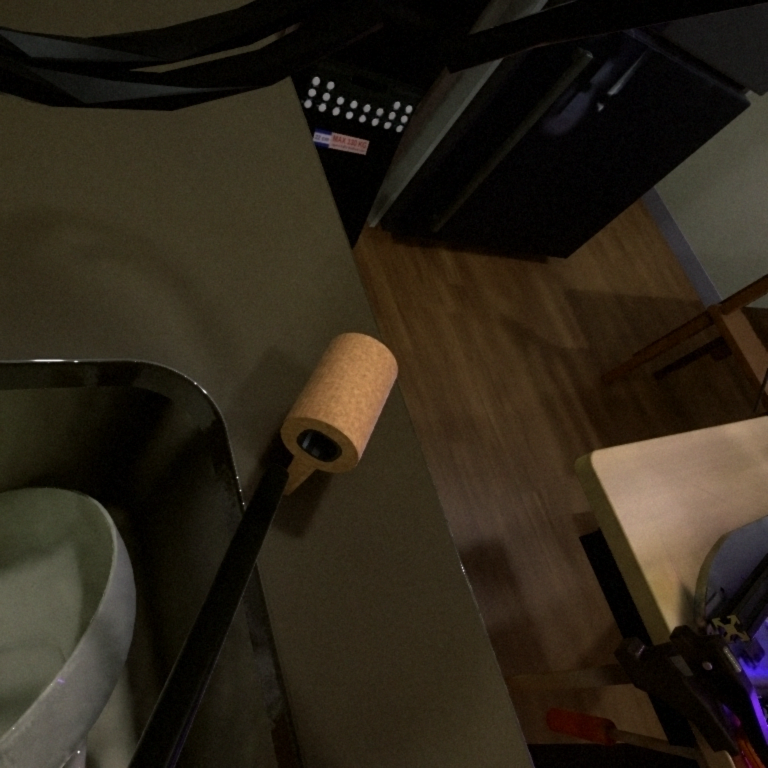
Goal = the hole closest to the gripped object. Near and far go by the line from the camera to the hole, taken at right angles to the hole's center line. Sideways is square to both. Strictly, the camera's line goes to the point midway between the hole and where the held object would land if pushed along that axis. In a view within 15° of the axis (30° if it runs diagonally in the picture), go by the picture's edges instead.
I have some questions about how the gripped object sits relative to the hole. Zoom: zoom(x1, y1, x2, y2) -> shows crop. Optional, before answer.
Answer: zoom(180, 390, 370, 580)
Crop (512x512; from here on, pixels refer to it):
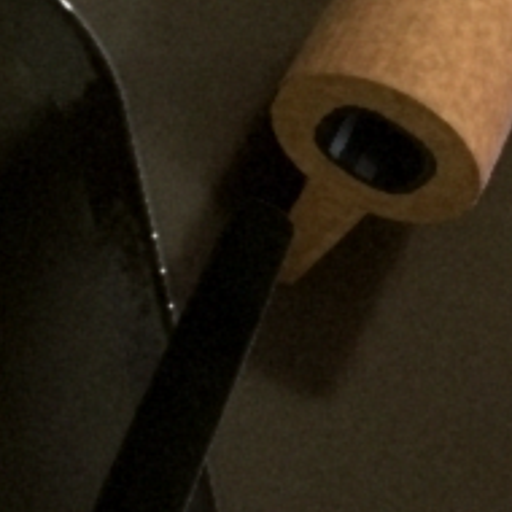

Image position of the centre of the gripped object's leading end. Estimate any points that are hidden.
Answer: (261, 222)

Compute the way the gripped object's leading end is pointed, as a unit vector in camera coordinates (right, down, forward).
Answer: [0.10, -0.48, 0.87]

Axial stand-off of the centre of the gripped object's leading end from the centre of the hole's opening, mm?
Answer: 18.2 mm

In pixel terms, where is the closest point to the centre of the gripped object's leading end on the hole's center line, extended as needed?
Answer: (314, 268)

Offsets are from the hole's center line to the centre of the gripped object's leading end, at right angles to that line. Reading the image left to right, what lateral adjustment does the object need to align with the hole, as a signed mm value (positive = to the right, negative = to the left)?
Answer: +7.9 mm

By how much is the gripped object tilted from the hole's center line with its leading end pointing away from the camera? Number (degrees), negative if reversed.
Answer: 21

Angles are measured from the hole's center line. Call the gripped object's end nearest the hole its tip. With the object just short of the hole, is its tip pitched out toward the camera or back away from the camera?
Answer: Back away from the camera

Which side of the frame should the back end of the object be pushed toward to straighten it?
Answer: Left

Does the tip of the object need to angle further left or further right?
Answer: Further right

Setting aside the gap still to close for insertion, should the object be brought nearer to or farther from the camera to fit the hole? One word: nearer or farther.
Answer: farther

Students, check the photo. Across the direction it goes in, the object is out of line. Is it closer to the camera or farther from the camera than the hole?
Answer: Closer
